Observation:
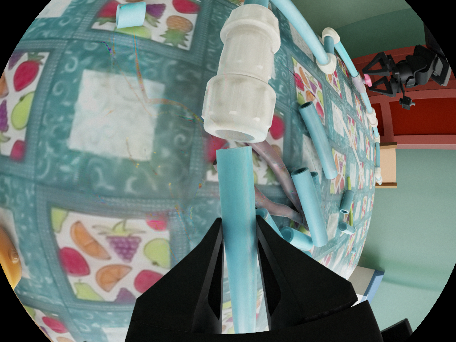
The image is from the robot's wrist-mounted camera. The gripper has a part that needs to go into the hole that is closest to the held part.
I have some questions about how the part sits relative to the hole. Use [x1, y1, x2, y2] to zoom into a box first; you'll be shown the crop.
[120, 90, 320, 290]
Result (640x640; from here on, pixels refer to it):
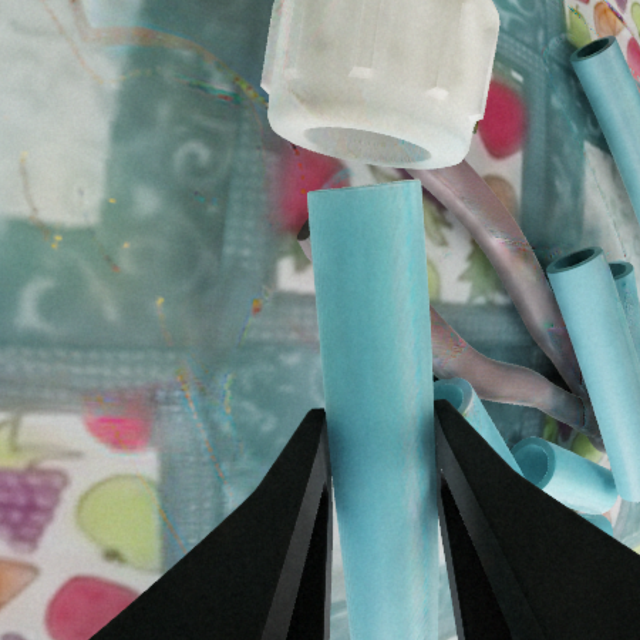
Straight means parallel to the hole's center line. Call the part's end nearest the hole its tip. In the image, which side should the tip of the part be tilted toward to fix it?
Right
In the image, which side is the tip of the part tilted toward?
Left
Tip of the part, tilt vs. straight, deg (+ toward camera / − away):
7.0°
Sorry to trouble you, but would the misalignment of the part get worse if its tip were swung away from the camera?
No
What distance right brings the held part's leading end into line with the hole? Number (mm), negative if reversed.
-1
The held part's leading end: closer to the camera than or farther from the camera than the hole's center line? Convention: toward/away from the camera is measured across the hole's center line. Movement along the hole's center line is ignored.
farther
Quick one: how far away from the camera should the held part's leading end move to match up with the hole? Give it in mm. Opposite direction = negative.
-6
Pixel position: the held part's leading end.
(363, 182)
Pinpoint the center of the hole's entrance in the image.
(366, 146)
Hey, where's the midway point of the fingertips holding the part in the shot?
(379, 426)
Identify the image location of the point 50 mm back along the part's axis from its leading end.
(381, 438)
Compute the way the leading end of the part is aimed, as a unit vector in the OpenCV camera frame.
[-0.08, -0.99, -0.11]
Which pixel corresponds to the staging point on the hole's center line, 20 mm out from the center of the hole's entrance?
(346, 260)
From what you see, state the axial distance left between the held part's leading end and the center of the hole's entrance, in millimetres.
5 mm
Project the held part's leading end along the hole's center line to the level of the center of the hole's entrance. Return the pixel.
(368, 154)
